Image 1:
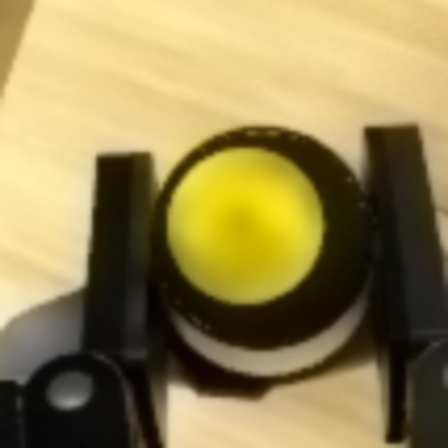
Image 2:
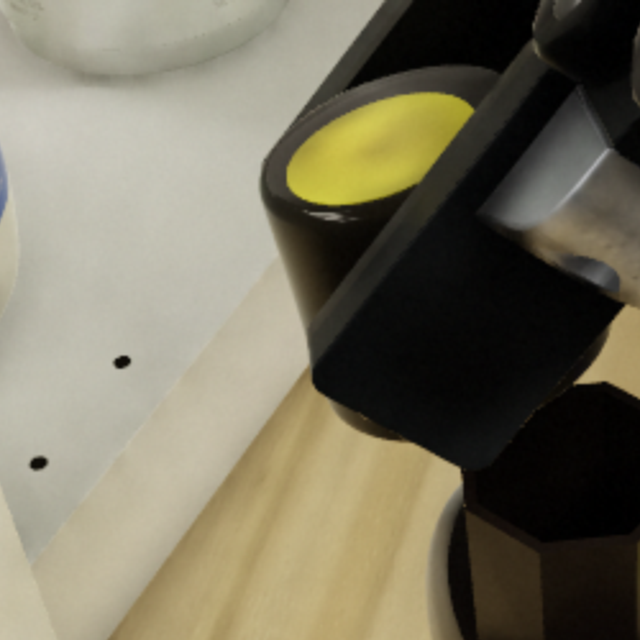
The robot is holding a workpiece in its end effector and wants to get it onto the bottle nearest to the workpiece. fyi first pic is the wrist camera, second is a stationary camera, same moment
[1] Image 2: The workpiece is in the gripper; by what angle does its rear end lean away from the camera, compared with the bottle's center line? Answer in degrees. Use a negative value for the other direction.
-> +8
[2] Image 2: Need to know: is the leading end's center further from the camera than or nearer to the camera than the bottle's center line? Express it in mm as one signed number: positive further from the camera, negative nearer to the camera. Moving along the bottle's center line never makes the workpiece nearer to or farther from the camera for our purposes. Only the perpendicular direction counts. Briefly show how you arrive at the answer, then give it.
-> Image 2: leading end at (467,345), bottle at (574,463)
Image 1: leading end at (265,264), bottle at (231,321)
Let g be the gap along the axis, d the offset away from image 2's camera, and s the offset to the right in image 2
s ≈ -10.7 mm
In image 2 it looks 12.9 mm out along the axis: 0.69 g + 0.72 d + 0.03 s = 12.9
In image 1 it looks -8.5 mm out along the axis: 0.23 g - 0.79 d + 0.57 s = -8.5
Solving: g = 12.3 mm, d = 6.6 mm
So: +6.6
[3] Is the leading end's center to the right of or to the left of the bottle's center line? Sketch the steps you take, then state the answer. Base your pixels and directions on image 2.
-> Leading end at (467,345), bottle at (574,463)
Gap along the axis ≈ 12.2 mm
Pushed straight on, it lands at (475,426)
Its miss has a component of 97.3 px to the left
Scale that way ≈ 9.12 px/mm
Offset = 97.3 / 9.12 = 10.7 mm
So: Left
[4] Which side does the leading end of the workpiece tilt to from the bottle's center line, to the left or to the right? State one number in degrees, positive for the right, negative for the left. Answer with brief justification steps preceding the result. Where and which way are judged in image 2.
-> Leading end at (467,345)
20 mm back along its center line: (410,188)
If it were straight, that would be at (454,195)
The difference has a component of 44.4 px to the left
At about 10.1 px/mm, that's 44.4 / 10.1 = 4.4 mm
Its rear end leans asin(4.4 / 20) = 13° that way, so its leading end points to the right
So: +13
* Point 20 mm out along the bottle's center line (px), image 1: (202,338)
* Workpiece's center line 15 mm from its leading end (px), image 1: (263,248)
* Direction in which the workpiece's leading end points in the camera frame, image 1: [0.11, 0.10, 0.99]
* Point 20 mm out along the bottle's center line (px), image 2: (570,326)
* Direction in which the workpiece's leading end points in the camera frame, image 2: [0.29, 0.75, 0.60]
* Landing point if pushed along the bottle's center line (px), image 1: (279,259)
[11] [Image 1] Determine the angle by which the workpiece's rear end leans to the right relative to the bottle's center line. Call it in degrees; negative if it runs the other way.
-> +8
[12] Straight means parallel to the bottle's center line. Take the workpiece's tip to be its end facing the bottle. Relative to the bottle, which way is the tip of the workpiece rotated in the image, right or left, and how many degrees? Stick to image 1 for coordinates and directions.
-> Left, 8 degrees
